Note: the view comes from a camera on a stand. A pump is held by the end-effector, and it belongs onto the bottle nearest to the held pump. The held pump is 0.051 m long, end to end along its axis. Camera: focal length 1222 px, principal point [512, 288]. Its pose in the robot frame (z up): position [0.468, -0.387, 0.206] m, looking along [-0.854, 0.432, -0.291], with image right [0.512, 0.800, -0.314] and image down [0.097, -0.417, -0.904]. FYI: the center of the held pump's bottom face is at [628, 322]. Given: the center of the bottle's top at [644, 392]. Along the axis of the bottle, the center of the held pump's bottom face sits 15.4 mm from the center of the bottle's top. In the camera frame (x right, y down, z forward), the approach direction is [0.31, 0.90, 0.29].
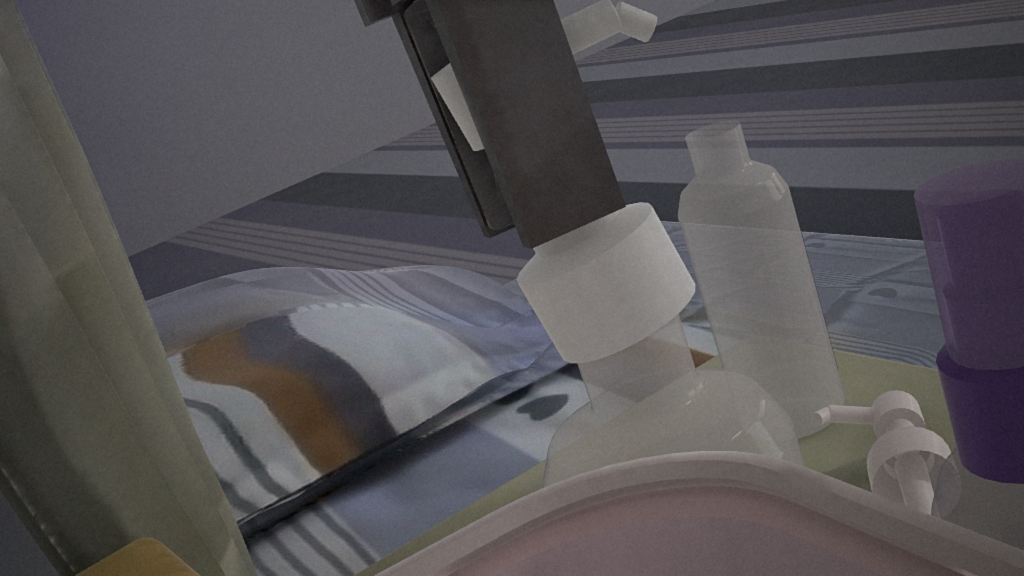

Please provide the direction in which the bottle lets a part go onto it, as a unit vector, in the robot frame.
[0.00, 0.00, -1.00]
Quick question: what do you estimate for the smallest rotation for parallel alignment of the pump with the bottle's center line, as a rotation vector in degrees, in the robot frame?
[-7, 7, 0]
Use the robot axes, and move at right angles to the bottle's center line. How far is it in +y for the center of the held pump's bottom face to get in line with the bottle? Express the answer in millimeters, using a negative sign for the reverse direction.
+2.2
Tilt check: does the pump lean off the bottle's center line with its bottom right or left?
right
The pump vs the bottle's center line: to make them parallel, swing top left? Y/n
no
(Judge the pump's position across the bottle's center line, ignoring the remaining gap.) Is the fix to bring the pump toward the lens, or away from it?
Away from the lens, 5.9 mm.
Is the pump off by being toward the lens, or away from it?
Toward the lens, 5.9 mm.
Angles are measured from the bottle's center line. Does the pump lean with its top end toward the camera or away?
away
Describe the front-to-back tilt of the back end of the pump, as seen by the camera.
Leaning away from the camera
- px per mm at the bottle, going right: 5.8
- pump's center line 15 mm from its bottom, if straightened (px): [602, 239]
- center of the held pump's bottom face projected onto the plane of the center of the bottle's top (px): [654, 404]
